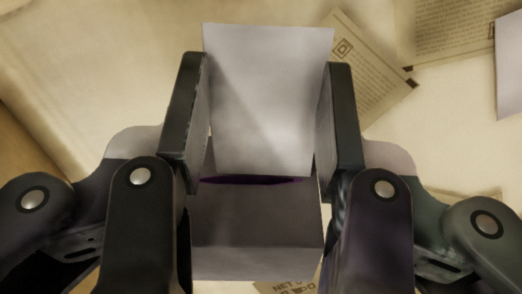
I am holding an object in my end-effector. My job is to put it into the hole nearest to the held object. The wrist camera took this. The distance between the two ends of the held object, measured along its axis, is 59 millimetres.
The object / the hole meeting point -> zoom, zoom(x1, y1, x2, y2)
zoom(130, 0, 350, 220)
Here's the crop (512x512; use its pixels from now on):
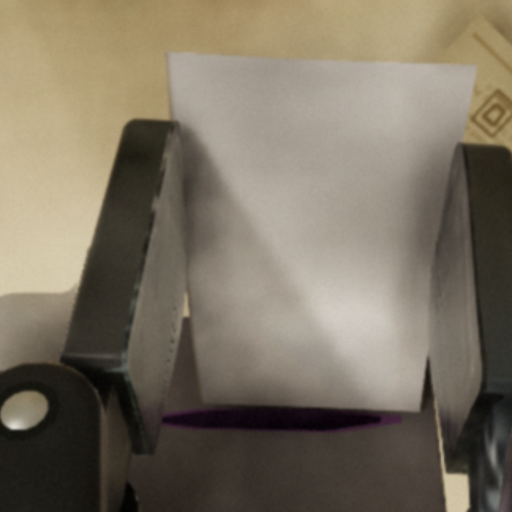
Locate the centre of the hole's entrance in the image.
(268, 419)
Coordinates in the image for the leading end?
(310, 408)
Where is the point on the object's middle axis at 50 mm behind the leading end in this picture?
(314, 126)
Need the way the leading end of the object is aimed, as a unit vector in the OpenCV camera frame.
[-0.01, 0.78, 0.63]
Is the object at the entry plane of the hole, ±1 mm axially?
Yes
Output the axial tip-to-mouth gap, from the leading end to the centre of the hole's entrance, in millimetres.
1 mm
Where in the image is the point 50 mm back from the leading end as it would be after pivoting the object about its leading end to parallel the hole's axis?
(300, 179)
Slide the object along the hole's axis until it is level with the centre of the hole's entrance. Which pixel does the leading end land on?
(310, 411)
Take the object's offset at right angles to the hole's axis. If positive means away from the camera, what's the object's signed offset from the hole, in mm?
+1 mm
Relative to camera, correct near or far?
Near
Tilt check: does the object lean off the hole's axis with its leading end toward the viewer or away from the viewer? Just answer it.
Toward
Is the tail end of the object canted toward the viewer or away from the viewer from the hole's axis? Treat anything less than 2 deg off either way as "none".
Away
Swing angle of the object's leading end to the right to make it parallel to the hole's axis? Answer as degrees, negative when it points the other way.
+3
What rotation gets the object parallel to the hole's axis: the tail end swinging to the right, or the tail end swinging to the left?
Left
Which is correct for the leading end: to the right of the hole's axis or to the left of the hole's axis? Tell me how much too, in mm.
Right, 7 mm
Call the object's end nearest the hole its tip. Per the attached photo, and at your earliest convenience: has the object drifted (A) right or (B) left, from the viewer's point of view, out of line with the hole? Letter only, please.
A
